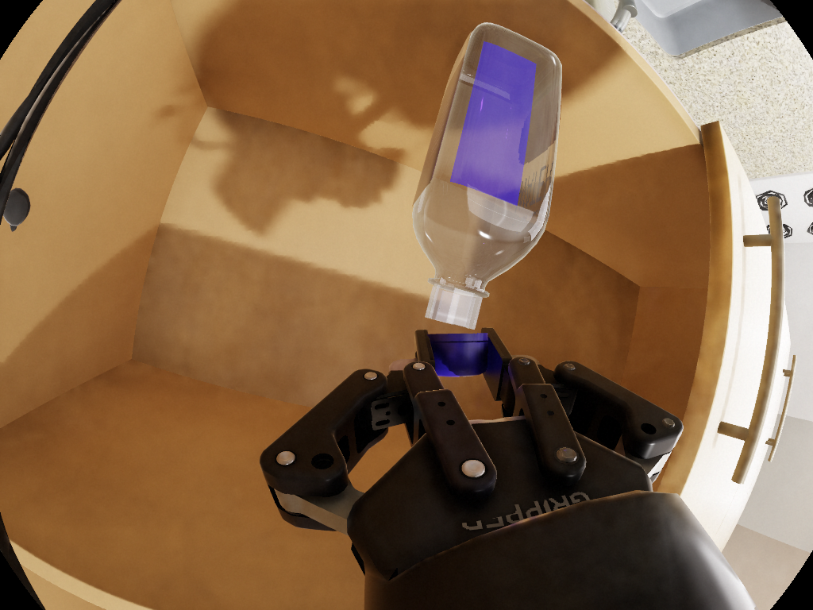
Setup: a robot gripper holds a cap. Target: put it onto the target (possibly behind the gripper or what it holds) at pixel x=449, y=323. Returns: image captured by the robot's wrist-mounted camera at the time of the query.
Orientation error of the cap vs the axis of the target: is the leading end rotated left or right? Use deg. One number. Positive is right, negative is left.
-15.2
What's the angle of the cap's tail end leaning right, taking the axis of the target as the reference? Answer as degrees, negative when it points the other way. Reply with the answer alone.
15.2
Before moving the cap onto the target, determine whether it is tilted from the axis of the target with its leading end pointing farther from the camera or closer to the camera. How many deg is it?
0.9° farther
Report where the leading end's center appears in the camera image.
(456, 333)
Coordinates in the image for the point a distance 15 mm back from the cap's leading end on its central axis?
(457, 363)
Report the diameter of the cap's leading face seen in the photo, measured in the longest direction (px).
62
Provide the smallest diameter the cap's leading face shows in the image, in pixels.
0
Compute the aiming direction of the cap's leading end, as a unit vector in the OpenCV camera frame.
[-0.01, -1.00, 0.09]
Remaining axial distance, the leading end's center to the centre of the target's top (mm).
4 mm
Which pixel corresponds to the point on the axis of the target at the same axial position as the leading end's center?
(447, 331)
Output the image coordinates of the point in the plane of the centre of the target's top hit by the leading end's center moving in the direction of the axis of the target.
(458, 325)
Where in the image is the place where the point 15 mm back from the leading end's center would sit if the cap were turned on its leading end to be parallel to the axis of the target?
(449, 362)
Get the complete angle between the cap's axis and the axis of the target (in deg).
15.3
